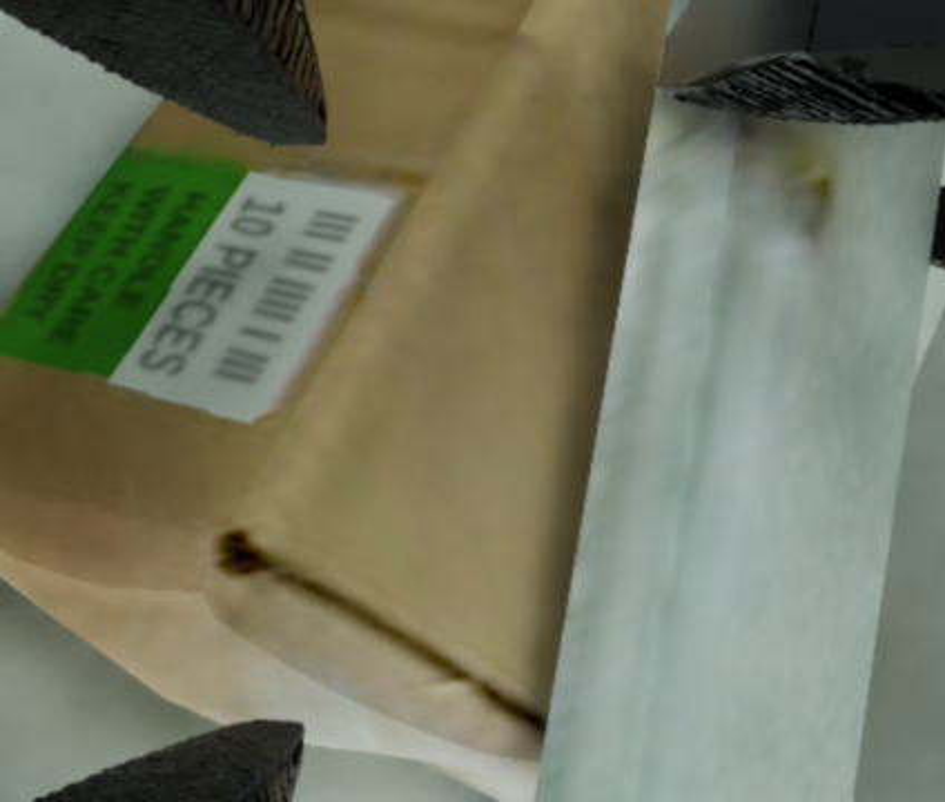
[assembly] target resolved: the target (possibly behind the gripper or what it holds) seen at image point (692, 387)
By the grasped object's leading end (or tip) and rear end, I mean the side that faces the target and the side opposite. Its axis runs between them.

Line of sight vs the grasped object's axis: 56.7°
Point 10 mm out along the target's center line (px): x=726, y=386
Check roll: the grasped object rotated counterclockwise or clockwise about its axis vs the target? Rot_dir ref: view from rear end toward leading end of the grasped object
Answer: Counterclockwise
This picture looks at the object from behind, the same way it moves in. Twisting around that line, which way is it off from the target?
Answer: Counterclockwise.
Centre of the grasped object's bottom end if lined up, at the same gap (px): x=771, y=385
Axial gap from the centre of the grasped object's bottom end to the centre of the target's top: 22.5 mm
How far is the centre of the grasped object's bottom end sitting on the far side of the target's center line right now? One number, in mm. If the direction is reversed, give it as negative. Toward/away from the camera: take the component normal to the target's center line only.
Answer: -16.8
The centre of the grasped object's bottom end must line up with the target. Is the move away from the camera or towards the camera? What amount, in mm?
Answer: Away, 16.8 mm
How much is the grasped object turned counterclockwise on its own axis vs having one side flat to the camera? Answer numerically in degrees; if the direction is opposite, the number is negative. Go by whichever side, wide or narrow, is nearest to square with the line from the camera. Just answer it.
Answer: -6.6
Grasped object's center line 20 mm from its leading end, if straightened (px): x=812, y=406
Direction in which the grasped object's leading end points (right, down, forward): [-0.82, -0.08, 0.56]
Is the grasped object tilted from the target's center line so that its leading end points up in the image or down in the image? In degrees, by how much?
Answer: Up, 5.2°
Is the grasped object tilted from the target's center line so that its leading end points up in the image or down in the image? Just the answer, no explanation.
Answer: Up
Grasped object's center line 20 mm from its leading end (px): x=812, y=415
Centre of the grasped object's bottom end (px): x=731, y=407
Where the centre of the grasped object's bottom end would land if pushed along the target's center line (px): x=649, y=408
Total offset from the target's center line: 17.5 mm
